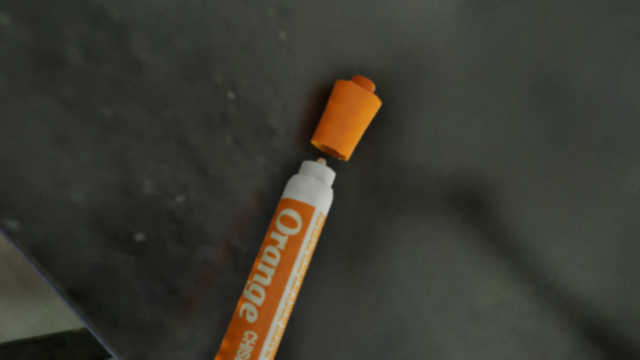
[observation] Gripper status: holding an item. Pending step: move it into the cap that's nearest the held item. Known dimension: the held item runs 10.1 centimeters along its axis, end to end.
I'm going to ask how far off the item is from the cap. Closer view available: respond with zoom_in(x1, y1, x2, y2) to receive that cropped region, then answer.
zoom_in(230, 140, 380, 290)
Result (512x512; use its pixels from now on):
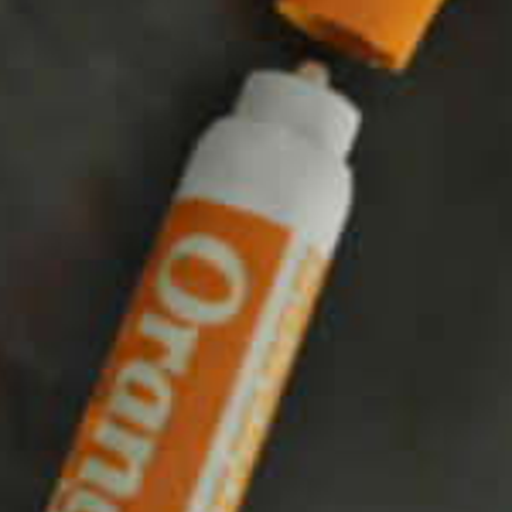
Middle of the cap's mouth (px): (338, 36)
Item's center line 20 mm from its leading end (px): (249, 238)
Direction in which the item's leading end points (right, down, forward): [0.34, -0.89, 0.31]
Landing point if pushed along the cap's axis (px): (333, 32)
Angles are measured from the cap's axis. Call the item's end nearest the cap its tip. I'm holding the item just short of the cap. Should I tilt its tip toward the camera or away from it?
Toward the camera.
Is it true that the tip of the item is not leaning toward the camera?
Yes
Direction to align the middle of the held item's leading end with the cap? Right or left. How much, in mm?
0.7 mm right
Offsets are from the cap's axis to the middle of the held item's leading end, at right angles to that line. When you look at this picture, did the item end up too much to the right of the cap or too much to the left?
left
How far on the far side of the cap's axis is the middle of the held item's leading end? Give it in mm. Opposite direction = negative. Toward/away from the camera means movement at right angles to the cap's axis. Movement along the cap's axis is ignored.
-0.6
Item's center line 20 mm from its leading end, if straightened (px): (229, 235)
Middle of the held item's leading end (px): (316, 64)
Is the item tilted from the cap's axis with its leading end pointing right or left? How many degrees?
5 deg left
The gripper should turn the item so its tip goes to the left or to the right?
So the tip goes to the right.
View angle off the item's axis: 69 deg
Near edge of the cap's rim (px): (344, 26)
